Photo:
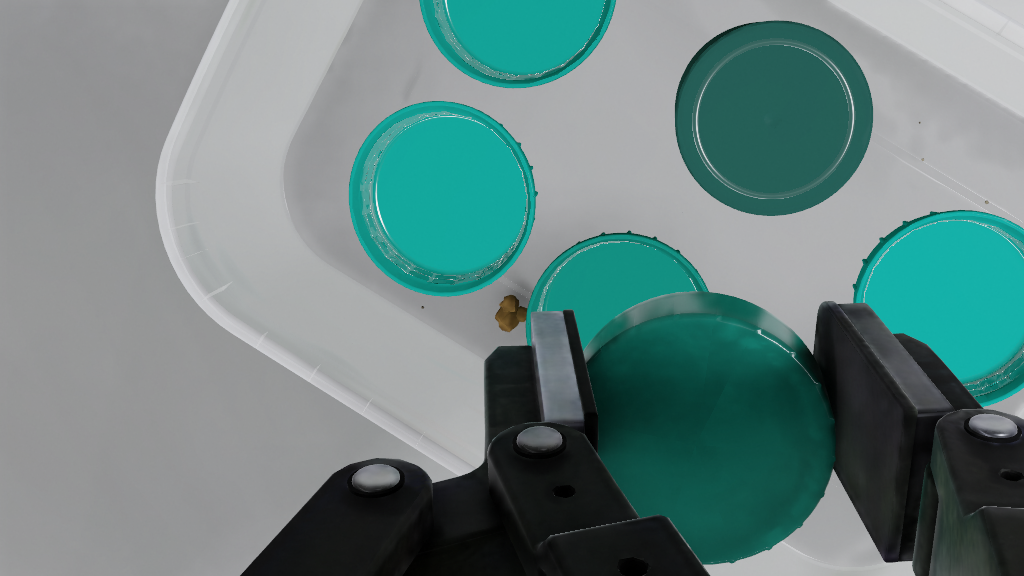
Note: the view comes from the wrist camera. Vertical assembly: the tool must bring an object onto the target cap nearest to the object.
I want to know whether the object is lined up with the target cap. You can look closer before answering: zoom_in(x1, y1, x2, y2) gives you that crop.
zoom_in(430, 16, 990, 576)
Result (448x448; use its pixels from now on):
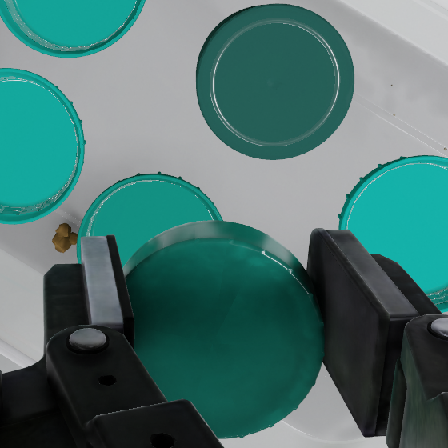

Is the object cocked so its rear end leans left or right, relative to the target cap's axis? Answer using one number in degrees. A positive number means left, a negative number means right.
0

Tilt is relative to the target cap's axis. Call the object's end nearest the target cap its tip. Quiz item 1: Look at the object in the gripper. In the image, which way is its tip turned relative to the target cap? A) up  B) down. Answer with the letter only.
A

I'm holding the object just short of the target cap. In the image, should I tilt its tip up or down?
Down

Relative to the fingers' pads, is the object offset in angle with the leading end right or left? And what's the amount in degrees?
right, 11°

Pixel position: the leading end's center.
(212, 321)

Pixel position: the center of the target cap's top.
(150, 249)

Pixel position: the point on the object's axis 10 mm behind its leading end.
(212, 342)

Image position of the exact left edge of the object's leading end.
(107, 316)

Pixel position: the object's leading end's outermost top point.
(215, 219)

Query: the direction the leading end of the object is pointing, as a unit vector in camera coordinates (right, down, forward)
[0.16, -0.27, 0.95]

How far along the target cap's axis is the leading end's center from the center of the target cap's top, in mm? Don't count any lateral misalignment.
Unclear when looking along the axis: roughly 46 to 70 mm. A side view would help.

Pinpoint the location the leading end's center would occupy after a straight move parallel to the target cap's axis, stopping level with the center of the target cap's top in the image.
(212, 252)

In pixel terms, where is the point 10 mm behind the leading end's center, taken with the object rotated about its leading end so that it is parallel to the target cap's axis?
(212, 337)
